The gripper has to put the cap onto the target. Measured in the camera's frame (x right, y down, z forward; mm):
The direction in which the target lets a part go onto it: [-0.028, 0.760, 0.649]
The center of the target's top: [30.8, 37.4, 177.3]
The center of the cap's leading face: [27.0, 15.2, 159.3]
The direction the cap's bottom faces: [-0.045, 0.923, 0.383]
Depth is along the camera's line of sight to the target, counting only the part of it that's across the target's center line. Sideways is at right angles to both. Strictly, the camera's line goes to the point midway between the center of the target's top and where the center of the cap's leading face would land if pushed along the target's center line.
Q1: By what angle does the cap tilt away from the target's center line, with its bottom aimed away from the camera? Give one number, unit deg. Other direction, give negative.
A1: -18
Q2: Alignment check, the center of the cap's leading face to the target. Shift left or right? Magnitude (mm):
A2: right, 4.6 mm
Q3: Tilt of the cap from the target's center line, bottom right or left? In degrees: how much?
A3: right, 4°
